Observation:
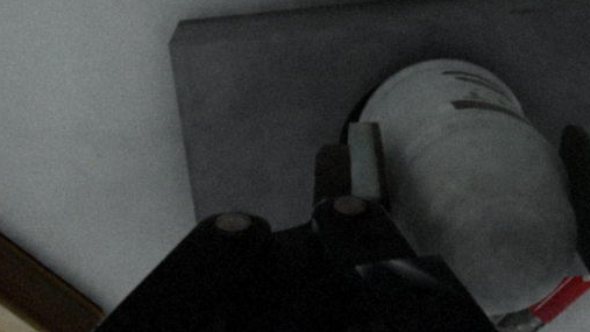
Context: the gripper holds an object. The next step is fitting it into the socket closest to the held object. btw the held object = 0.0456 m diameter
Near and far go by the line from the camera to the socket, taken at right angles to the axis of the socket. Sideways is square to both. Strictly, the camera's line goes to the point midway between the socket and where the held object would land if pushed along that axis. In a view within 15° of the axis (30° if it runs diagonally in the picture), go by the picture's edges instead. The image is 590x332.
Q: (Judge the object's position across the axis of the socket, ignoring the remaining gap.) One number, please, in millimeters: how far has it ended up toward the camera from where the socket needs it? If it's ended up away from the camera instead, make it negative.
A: +3 mm
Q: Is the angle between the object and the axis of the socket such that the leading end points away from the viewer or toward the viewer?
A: away
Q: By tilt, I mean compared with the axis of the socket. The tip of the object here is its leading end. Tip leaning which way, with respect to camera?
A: Away from the camera.
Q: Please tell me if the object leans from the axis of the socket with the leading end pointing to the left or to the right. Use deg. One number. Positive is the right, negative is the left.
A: 0
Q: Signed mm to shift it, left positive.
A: 5 mm
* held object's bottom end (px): [440, 143]
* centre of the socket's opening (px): [425, 153]
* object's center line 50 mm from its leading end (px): [479, 209]
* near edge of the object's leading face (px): [400, 69]
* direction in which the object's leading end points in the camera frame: [-0.01, -0.25, 0.97]
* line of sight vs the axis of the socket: 25 deg
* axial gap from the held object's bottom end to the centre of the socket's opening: 4 mm
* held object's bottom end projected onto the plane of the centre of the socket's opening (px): [436, 137]
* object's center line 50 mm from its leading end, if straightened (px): [492, 232]
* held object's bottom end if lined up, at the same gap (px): [428, 159]
